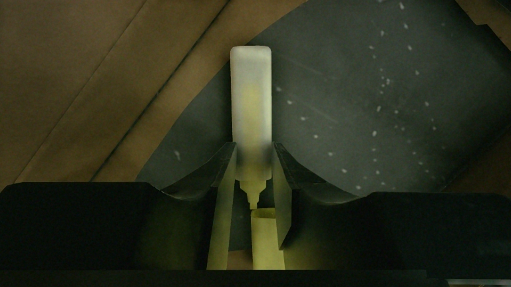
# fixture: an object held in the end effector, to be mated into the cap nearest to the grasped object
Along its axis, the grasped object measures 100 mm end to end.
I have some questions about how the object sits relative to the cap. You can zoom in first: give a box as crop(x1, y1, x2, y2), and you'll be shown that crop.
crop(190, 140, 300, 250)
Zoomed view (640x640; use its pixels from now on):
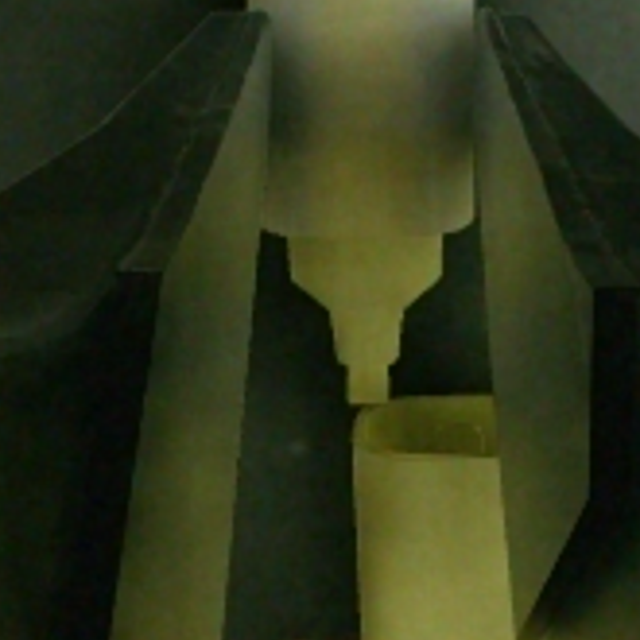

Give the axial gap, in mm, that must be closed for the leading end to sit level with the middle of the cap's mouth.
2.2 mm

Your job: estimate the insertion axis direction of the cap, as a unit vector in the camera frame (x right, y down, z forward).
[0.03, 0.98, 0.18]

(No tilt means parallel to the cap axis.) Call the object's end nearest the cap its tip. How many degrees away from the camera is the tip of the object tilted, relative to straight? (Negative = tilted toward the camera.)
4°

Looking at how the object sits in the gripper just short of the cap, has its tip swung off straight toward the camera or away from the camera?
Its tip has swung 4° away from the camera.

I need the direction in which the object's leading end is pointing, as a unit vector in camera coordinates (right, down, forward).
[0.01, 0.97, 0.25]

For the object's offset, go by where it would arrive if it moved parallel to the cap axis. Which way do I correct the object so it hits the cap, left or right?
right

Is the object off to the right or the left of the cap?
It's off to the left.

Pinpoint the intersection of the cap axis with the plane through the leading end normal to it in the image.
(458, 406)

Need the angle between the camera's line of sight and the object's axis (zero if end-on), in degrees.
61°

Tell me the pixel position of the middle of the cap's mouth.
(458, 425)

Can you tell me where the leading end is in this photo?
(368, 401)
